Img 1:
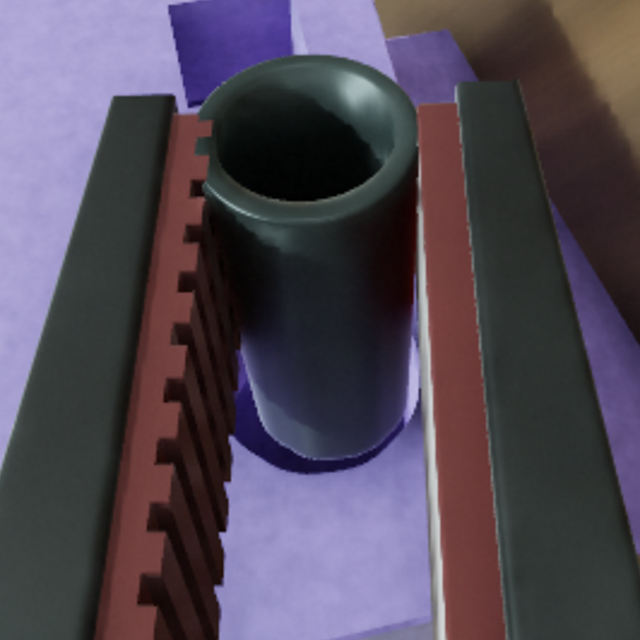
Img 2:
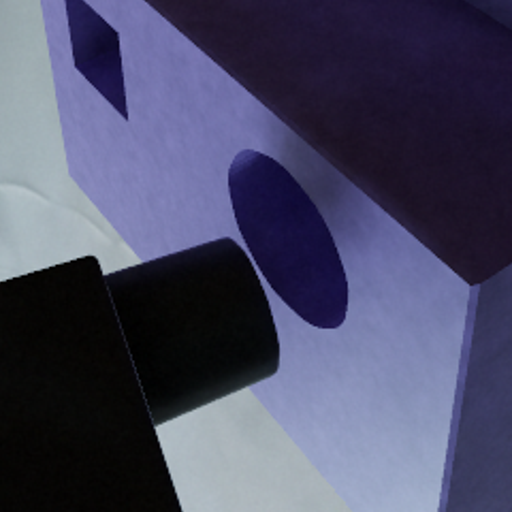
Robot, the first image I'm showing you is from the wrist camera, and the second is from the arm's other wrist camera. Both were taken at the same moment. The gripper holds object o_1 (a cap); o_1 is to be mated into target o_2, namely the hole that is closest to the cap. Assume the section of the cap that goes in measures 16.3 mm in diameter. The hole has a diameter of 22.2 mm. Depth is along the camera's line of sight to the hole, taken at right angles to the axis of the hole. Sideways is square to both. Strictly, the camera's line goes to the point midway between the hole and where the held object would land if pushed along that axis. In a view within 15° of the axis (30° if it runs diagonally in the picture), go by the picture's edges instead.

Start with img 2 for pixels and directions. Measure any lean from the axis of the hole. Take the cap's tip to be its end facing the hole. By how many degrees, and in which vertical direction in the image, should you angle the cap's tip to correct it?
10° up
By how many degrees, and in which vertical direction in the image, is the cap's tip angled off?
10° down
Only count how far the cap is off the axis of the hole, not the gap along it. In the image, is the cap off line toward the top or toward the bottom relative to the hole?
Toward the bottom
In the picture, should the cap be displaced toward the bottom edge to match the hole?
No
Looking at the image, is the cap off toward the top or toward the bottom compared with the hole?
It's off toward the bottom of the image.
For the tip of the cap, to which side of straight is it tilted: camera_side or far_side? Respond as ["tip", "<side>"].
["tip", "camera_side"]
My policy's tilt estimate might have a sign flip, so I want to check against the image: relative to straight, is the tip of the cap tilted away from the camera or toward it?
The tip is tilted toward the camera.
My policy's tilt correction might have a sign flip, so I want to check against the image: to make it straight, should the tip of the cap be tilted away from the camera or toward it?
The tip should be tilted away from the camera.
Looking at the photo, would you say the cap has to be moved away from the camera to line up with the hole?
Yes
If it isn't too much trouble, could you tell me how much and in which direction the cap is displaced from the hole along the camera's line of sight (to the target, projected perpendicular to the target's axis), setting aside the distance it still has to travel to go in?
3.4 mm toward the camera
